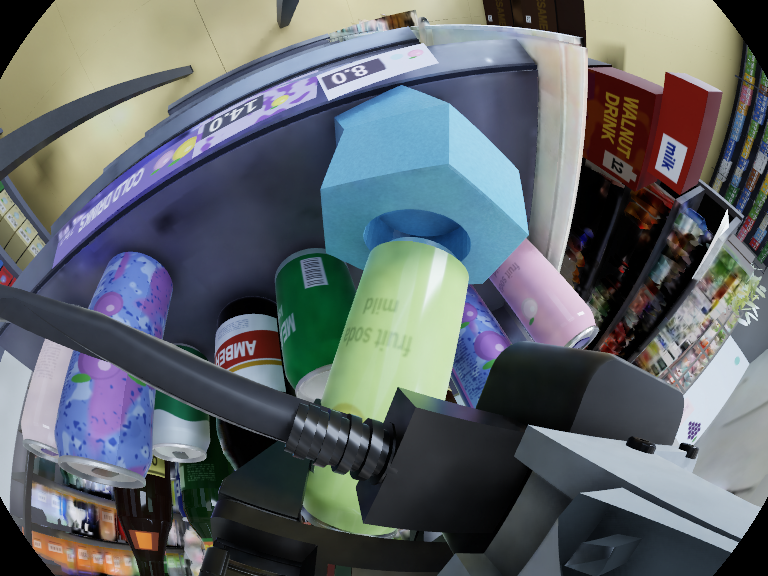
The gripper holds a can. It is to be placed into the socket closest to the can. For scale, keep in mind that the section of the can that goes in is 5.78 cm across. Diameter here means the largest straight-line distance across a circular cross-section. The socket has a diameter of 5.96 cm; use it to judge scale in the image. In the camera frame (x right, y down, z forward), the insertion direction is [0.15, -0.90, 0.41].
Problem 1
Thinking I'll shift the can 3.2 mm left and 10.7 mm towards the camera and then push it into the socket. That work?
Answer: No. Swing the can's back end 7 degrees right, pivoting on its leading end. Then make that move, and slide it straight in.
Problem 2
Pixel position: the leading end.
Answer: (420, 259)
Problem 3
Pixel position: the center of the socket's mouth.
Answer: (416, 244)
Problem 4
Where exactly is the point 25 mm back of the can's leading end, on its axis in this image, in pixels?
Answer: (411, 298)
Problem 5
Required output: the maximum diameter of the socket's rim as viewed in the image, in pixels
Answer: 108
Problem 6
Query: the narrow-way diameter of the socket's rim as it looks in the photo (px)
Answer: 60
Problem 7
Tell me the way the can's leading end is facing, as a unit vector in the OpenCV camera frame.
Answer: [0.26, -0.88, 0.40]
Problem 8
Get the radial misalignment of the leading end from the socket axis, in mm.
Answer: 11.2
